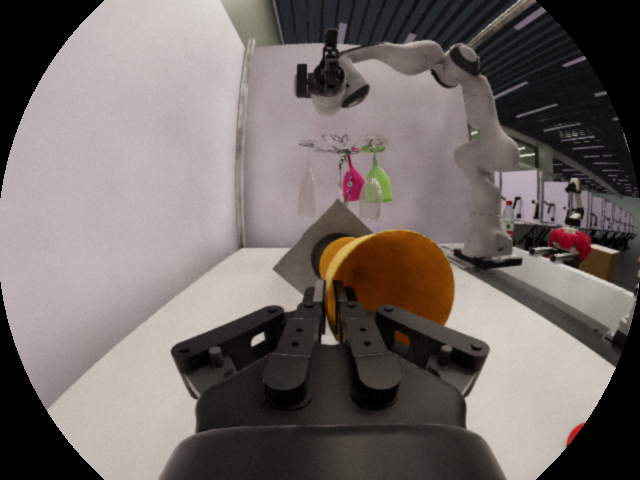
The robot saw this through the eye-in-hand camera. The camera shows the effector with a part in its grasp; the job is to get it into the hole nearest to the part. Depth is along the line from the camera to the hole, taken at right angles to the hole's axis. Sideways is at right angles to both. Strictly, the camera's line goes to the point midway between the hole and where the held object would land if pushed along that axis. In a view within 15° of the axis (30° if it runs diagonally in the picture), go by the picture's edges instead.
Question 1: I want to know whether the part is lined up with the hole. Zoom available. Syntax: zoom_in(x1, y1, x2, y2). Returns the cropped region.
zoom_in(260, 220, 480, 440)
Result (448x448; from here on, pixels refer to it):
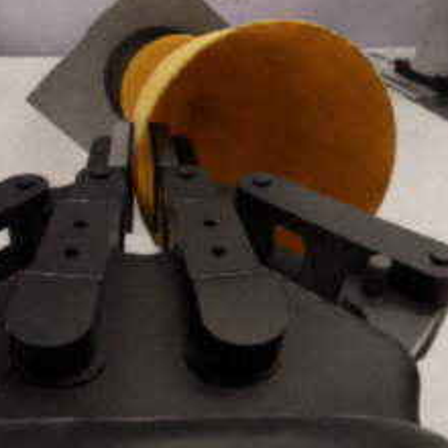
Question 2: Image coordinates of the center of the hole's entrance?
(157, 80)
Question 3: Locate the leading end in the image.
(180, 94)
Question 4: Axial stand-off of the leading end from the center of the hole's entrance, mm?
Can't tell exactly at this size: about 13 to 46 mm. A closer look would settle it.
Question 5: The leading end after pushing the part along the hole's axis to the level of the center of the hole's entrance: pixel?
(173, 82)
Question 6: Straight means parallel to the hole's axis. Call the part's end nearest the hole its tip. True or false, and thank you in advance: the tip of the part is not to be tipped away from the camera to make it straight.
True
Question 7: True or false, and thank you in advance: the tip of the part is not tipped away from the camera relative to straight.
False
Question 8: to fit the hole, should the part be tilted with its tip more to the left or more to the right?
right
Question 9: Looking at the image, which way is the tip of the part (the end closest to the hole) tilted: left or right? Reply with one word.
left
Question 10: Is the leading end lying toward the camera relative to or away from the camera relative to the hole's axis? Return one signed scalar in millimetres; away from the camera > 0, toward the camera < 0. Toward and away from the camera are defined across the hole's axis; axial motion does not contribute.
6
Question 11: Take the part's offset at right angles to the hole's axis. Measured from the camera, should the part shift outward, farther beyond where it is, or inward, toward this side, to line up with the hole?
Inward
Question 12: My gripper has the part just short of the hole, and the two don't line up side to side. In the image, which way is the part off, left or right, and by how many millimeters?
Right, 10 mm
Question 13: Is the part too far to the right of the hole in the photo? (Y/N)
Y
